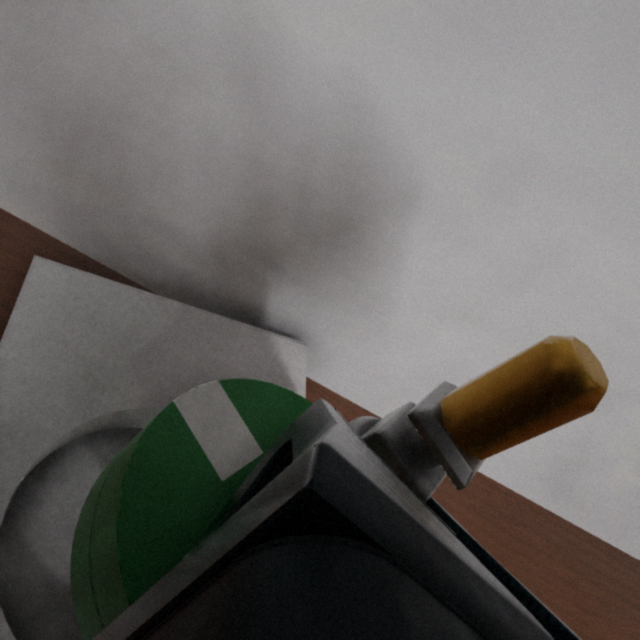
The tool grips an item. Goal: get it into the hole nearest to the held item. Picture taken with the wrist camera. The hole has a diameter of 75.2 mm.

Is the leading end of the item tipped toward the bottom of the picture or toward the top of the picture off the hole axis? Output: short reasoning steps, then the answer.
Leading end at [217, 549]
50 mm back along its center line: [336, 489]
If it were straight, that would be at [323, 524]
The difference has a component of 29.4 px toward the top of the picture
At about 5.41 px/mm, that's 29.4 / 5.41 = 5.4 mm
Its tail end leans asin(5.4 / 50) = 6° that way, so its leading end points toward the bottom of the picture
So: down

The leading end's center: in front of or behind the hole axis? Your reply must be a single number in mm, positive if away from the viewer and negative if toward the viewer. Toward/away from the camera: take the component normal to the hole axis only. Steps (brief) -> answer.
Leading end at [217, 549], hole at [147, 532]
Gap along the axis ≈ 25.2 mm
Pushed straight in, it lands at [182, 557]
Its miss has a component of 30.9 px away from the viewer
Scale that way ≈ 3.45 px/mm
Offset = 30.9 / 3.45 = 9.0 mm
So: 9.0

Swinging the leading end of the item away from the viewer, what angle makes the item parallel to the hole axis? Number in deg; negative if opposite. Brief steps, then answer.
Leading end at [217, 549]
50 mm back along its center line: [336, 489]
If it were straight, that would be at [323, 524]
The difference has a component of 24.5 px away from the viewer
At about 4.13 px/mm, that's 24.5 / 4.13 = 5.9 mm
Its tail end leans asin(5.9 / 50) = 7° that way, so its leading end points toward the viewer
So: 7

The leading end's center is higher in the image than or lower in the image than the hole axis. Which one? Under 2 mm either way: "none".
lower
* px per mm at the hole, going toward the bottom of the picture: 3.6
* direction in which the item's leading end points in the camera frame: [-0.61, 0.52, 0.60]
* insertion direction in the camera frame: [-0.55, 0.42, 0.72]
